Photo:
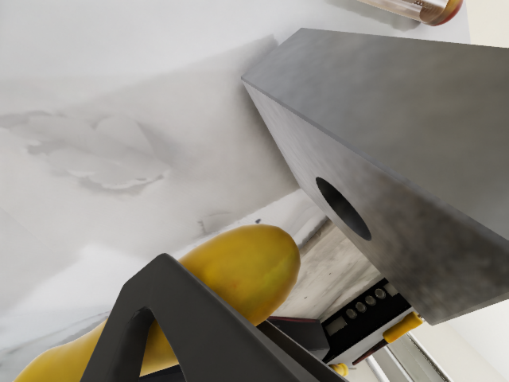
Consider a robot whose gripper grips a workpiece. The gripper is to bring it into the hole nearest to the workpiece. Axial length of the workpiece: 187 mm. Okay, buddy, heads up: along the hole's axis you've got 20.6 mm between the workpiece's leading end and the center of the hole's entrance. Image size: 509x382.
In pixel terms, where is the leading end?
(294, 241)
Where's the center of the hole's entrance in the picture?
(340, 208)
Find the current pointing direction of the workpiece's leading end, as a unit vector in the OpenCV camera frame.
[0.84, -0.53, -0.08]
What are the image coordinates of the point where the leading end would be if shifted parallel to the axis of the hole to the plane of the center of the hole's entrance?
(353, 199)
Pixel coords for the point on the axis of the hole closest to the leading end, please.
(297, 239)
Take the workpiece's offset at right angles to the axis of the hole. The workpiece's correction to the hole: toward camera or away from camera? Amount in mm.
Away from camera, 21 mm.
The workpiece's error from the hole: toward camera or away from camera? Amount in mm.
Toward camera, 21 mm.
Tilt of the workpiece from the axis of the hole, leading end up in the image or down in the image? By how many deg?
5° down
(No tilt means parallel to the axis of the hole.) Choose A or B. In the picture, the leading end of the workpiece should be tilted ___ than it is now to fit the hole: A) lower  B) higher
B
